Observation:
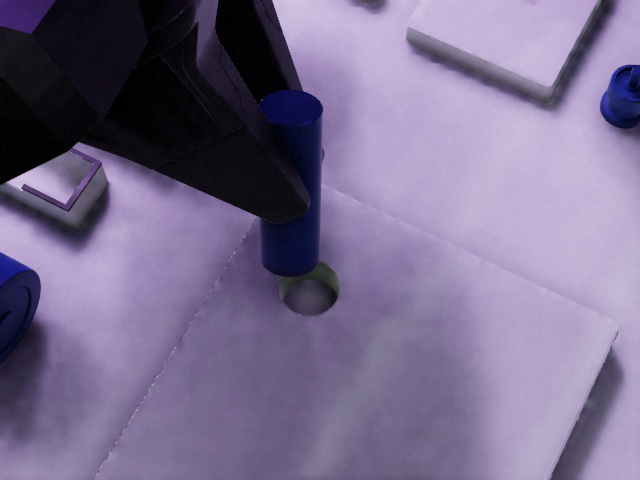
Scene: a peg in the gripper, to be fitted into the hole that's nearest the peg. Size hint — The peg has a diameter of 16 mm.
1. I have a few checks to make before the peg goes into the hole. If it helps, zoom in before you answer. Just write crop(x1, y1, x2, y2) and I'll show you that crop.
crop(150, 20, 450, 320)
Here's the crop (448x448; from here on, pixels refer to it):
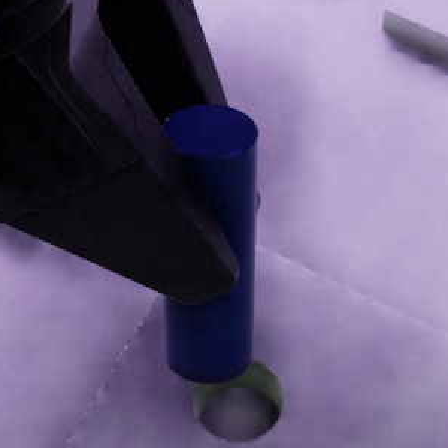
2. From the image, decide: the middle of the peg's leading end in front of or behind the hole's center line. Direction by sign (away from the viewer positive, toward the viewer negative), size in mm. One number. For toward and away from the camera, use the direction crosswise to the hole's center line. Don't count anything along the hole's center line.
+2.1
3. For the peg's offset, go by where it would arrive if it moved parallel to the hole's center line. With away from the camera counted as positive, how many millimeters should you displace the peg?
-2.1 mm
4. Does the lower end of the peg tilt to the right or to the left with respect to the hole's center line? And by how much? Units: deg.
3° left
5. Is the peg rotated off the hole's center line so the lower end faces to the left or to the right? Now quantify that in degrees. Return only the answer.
3° left
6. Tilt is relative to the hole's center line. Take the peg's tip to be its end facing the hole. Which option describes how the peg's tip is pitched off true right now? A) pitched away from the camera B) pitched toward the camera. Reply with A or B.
B
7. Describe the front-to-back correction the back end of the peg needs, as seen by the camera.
Leaning toward the camera
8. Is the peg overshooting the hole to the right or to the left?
left
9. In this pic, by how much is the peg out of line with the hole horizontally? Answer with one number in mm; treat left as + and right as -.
+4.7 mm
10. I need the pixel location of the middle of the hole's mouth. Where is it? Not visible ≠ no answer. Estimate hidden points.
x=238, y=399
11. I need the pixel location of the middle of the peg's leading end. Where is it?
x=209, y=356
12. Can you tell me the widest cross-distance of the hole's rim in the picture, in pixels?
89
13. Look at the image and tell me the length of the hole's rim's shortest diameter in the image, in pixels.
82
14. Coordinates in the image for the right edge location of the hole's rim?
x=283, y=396
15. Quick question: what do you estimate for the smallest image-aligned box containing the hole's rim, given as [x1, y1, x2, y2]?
[193, 359, 283, 441]
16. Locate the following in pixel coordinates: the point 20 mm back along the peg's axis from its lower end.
x=209, y=269
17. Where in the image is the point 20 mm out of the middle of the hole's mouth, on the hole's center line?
x=235, y=355
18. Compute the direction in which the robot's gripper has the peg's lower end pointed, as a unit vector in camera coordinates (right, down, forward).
[-0.02, 0.76, 0.65]
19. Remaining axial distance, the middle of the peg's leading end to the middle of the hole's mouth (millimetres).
16.1 mm
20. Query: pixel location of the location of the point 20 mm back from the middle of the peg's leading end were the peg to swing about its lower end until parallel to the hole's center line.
x=205, y=307
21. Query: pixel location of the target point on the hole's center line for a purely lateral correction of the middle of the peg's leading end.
x=236, y=364
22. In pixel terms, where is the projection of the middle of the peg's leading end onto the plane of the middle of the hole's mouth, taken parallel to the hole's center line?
x=212, y=391
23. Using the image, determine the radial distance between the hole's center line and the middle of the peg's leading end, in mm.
5.2
